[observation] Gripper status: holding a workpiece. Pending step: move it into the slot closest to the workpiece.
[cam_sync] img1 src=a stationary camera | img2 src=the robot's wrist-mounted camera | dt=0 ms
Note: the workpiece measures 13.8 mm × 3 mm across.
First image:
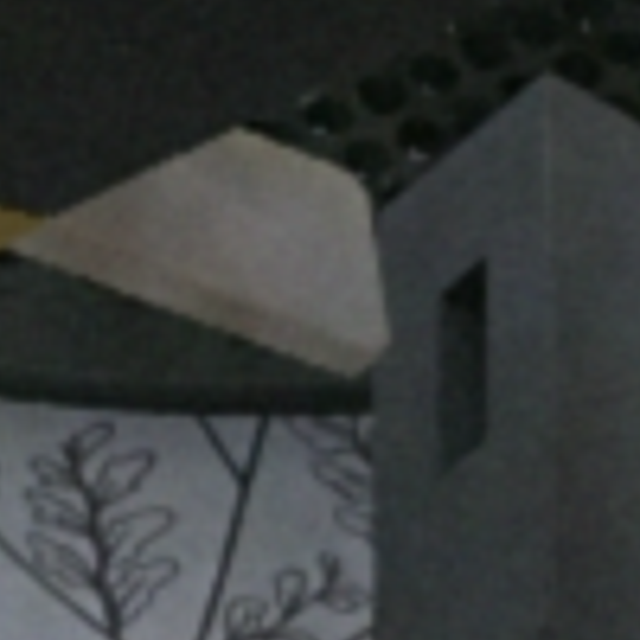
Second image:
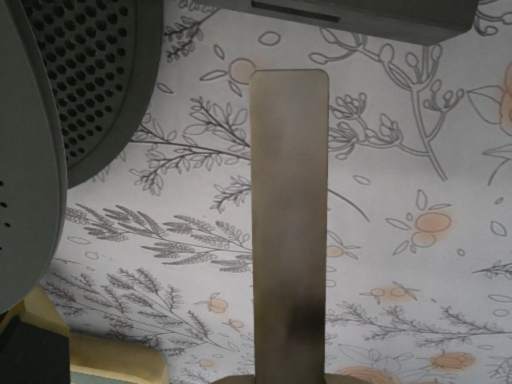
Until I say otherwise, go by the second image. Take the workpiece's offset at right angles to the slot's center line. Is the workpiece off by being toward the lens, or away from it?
Toward the lens, 2.7 mm.
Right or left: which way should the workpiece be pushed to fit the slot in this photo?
It should be pushed to the left.
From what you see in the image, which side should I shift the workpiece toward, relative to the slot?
The left
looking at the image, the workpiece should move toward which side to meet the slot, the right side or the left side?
the left side
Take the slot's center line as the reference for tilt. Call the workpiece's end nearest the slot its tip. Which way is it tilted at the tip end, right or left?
left
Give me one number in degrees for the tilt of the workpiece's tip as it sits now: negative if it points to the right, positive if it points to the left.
+11°
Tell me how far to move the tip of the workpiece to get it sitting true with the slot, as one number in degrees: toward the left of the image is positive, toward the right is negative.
-11°
